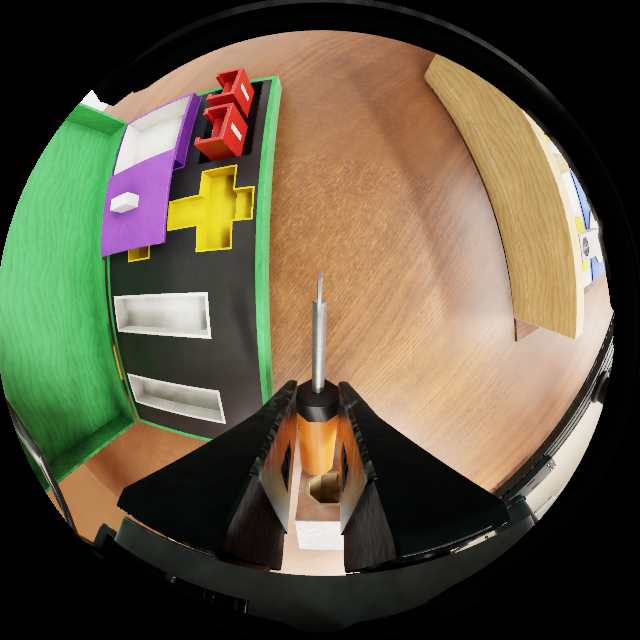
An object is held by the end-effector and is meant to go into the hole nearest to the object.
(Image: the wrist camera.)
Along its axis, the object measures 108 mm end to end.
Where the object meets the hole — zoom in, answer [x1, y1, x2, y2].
[260, 360, 430, 530]
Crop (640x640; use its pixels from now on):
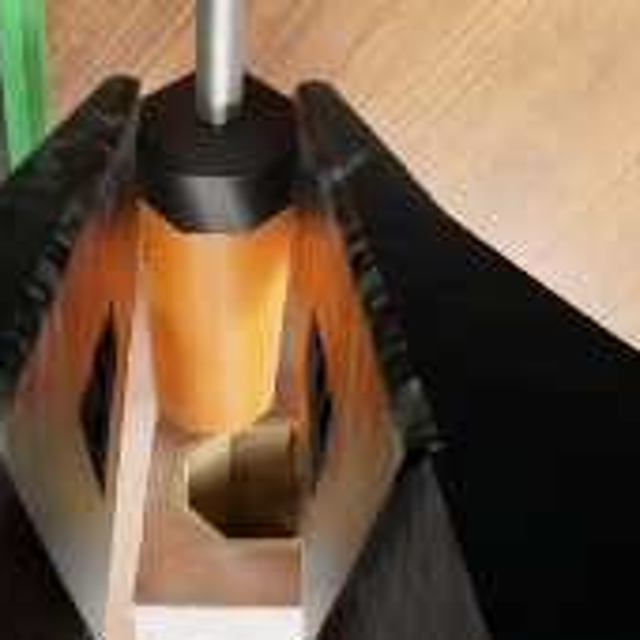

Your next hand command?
Tilt the object's rear end 11° to the far side, pivoting on its leading end. Move the object 7.5 mm right and 16.8 mm to the near side. Then push it straight in.

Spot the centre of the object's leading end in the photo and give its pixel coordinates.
(213, 388)

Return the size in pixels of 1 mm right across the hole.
6.9

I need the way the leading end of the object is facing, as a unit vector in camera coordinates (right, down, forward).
[-0.02, 0.92, 0.39]

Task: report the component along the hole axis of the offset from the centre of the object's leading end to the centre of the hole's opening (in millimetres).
2.4

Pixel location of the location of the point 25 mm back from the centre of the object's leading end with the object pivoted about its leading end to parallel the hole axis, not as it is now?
(214, 277)

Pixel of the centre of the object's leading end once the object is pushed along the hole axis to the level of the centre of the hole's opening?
(213, 397)
